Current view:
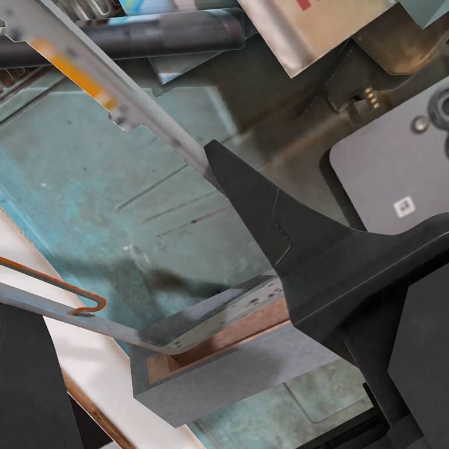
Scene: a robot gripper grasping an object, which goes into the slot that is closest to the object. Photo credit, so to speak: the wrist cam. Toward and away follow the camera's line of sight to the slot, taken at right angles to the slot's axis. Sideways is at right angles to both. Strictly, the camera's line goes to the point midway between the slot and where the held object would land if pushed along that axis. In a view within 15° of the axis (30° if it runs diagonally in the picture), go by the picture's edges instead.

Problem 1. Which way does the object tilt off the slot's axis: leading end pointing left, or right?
right
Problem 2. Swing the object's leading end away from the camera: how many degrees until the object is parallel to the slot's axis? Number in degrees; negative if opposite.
-8
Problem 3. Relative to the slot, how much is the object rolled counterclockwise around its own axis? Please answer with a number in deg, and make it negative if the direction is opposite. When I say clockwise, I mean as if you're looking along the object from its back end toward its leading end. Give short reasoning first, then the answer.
Across its leading end, its midline runs from (180, 348) to (314, 269)
Matched to the slot, that would run from (180, 347) to (314, 270)
So it's rolled about 0°
Answer: 0
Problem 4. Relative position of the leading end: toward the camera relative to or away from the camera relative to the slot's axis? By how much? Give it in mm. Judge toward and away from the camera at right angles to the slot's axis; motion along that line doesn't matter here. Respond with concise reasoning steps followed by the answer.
Leading end at (244, 310), slot at (248, 326)
Gap along the axis ≈ 9.5 mm
Pushed straight in, it lands at (252, 321)
Its miss has a component of 1.7 px away from the camera
Scale that way ≈ 1.92 px/mm
Offset = 1.7 / 1.92 = 0.9 mm
Answer: 0.9 mm away
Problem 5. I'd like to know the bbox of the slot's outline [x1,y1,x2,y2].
[166, 279, 338, 373]
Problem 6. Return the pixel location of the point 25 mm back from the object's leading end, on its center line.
(214, 294)
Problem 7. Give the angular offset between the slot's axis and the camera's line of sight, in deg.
35
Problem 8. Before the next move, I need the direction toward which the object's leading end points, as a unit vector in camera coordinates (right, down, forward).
[0.50, 0.39, 0.78]
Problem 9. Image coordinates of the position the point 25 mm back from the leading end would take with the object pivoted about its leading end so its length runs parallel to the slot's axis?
(221, 278)
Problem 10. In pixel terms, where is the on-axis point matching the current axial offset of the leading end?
(240, 315)
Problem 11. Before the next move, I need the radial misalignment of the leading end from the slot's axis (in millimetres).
2.6
